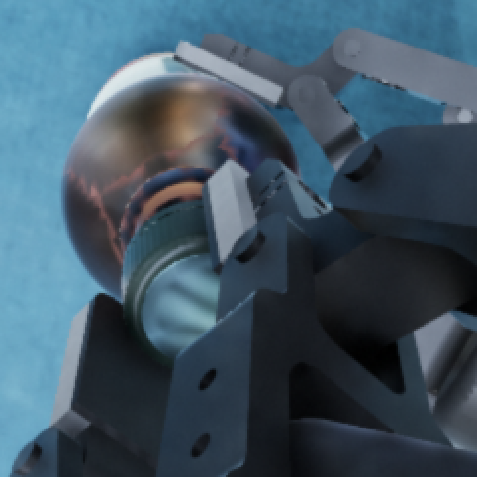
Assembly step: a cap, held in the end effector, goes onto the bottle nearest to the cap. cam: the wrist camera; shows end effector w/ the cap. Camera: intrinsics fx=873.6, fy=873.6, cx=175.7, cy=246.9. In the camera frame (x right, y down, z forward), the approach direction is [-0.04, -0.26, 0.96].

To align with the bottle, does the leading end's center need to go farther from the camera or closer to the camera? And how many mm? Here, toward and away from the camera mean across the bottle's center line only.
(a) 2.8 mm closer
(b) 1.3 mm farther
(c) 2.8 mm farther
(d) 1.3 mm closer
c
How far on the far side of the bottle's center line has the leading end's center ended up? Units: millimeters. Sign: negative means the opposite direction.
-2.8
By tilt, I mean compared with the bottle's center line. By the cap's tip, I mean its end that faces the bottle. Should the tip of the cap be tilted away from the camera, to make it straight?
Yes
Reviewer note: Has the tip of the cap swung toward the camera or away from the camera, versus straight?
The tip has swung 14° toward the camera.
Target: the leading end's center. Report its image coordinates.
[197, 266]
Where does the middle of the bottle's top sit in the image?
[193, 252]
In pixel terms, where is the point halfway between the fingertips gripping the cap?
[193, 286]
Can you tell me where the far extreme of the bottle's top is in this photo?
[206, 307]
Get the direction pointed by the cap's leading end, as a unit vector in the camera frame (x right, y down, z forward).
[-0.09, -0.48, 0.87]
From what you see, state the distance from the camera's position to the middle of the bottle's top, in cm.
18.6 cm
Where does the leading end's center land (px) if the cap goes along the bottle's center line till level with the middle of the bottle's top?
[191, 240]
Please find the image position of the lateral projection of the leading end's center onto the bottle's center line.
[199, 280]
